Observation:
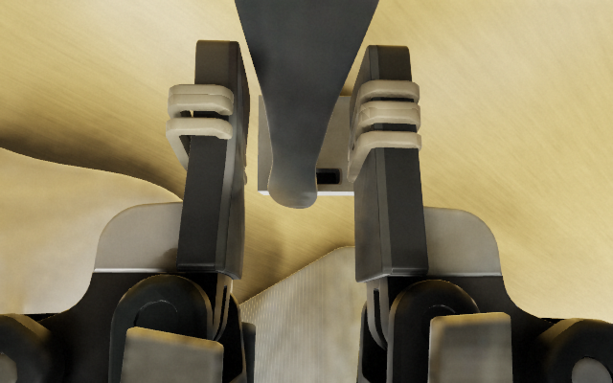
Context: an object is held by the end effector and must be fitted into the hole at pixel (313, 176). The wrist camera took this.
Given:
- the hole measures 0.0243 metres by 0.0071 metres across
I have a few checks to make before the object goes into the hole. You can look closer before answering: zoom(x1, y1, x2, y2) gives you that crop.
zoom(180, 120, 360, 300)
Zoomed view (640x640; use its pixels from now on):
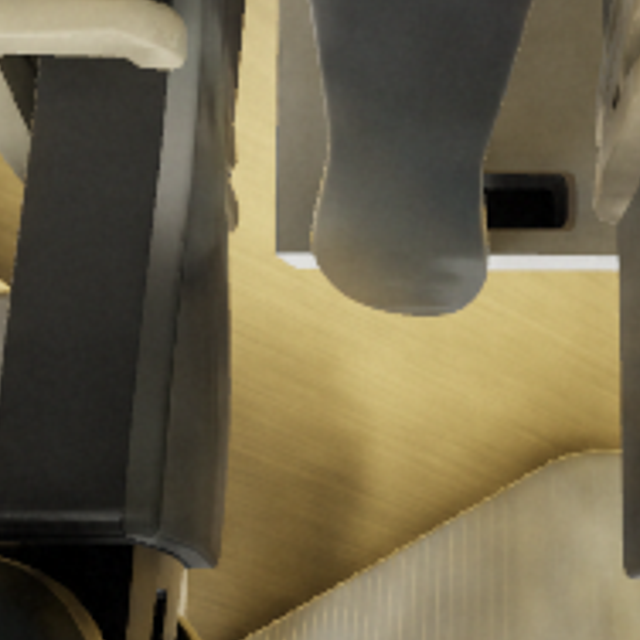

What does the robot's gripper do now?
Tilt the object's back end 11° toward the bottom of the picture, pivoting on its leading end. Twist it 9° counterclockwise, as seen from its back end. Shift the object 10.0 mm right and 14.0 mm toward the top of the picture. Then slide it straight in.

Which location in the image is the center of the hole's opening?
(475, 200)

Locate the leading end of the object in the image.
(399, 307)

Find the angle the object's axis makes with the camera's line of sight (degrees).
12°

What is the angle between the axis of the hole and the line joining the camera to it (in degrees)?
6°

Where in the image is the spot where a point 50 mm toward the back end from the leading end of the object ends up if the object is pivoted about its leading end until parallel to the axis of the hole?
(392, 295)

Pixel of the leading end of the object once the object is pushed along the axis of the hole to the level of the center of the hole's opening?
(399, 307)
